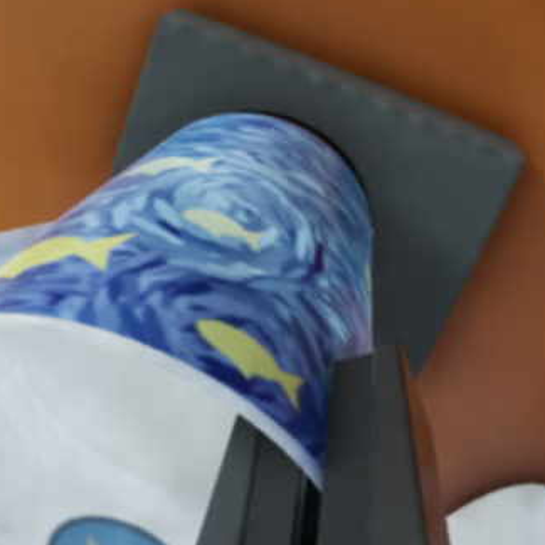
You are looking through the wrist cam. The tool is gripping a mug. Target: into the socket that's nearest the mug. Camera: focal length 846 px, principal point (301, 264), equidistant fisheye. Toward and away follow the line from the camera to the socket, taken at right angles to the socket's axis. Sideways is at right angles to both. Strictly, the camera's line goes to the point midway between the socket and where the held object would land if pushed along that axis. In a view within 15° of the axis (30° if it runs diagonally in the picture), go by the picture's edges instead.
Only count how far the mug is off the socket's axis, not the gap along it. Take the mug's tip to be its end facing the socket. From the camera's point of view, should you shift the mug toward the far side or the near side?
The far side
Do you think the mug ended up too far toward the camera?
Yes
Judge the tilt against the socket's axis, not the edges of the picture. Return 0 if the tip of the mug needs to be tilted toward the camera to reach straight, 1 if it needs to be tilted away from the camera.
1
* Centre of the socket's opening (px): (256, 224)
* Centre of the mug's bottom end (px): (257, 215)
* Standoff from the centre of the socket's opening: 18.7 mm
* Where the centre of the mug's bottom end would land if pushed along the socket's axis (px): (267, 194)
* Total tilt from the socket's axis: 14°
